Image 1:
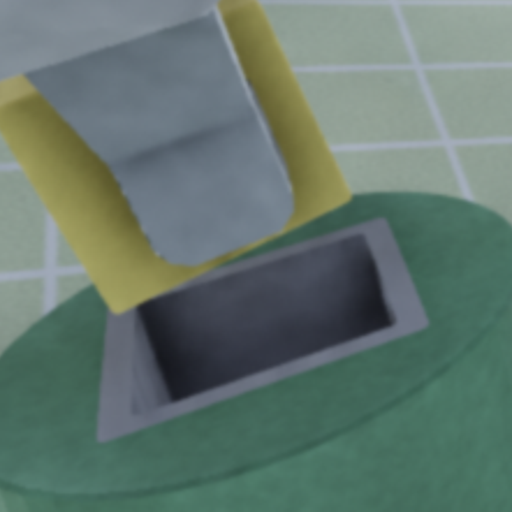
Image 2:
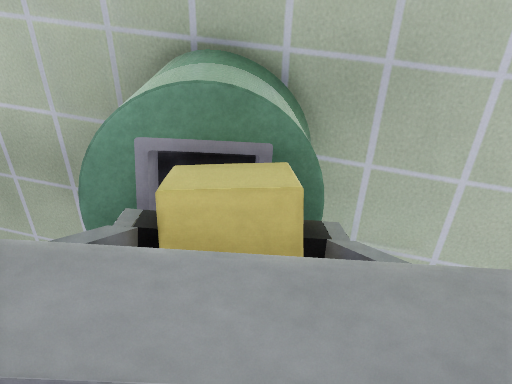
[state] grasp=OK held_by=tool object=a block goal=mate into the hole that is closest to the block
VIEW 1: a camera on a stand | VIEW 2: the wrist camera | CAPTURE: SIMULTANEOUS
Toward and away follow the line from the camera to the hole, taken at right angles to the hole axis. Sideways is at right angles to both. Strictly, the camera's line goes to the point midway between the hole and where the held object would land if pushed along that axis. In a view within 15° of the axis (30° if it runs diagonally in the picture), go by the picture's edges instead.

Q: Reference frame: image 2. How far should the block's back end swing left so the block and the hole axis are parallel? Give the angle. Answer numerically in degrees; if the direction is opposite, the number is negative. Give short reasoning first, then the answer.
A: Leading end at [232, 219]
20 mm back along its center line: [234, 241]
If it were straight, that would be at [232, 252]
The difference has a component of 0.4 px right
At about 3.81 px/mm, that's 0.4 / 3.81 = 0.1 mm
Its back end leans asin(0.1 / 20) = 0° that way
So: 0
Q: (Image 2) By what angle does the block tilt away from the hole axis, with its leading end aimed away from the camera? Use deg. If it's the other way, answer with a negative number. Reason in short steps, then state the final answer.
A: Leading end at [232, 219]
20 mm back along its center line: [234, 241]
If it were straight, that would be at [232, 252]
The difference has a component of 10.5 px closer to the camera
At about 3.38 px/mm, that's 10.5 / 3.38 = 3.1 mm
Its back end leans asin(3.1 / 20) = 9° that way, so its leading end points farther from the camera
So: 9
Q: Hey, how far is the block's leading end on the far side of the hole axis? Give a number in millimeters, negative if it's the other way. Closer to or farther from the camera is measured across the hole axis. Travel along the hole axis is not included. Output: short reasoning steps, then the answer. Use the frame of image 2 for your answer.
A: Image 2: leading end at [232, 219], hole at [202, 204]
Image 1: leading end at [226, 218], hole at [261, 313]
Let g be the gap along the axis, d the offset away from image 2's camera, and s the offset to the right in image 2
s ≈ 9.7 mm
In image 2 it looks 3.1 mm out along the axis: 0.4 g + 0.91 d - 0.07 s = 3.1
In image 1 it looks 15.8 mm out along the axis: 0.9 g - 0.05 d + 0.44 s = 15.8
Solving: g = 12.7 mm, d = -1.4 mm
So: -1.4
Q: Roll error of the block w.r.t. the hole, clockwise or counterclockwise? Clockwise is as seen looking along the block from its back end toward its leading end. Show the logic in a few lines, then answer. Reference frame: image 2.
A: Across its leading end, its midline runs from [176, 221] to [288, 217]
Matched to the hole, that would run from [176, 217] to [288, 221]
So it's rolled about 4° counterclockwise
So: Counterclockwise
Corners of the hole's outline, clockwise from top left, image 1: [135, 304], [365, 231], [398, 324], [130, 417]
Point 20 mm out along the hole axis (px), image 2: [198, 232]
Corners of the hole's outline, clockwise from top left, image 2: [147, 149], [259, 155], [253, 254], [149, 251]
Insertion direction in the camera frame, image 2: [-0.04, -0.37, 0.93]
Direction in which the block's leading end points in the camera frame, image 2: [-0.06, -0.22, 0.97]
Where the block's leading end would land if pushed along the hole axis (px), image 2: [232, 203]
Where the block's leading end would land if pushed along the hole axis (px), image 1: [250, 288]
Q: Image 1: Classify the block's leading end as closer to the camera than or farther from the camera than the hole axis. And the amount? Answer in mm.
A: Farther, 9.8 mm
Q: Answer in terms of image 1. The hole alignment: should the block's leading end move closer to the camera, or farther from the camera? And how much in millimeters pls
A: Closer, 9.8 mm
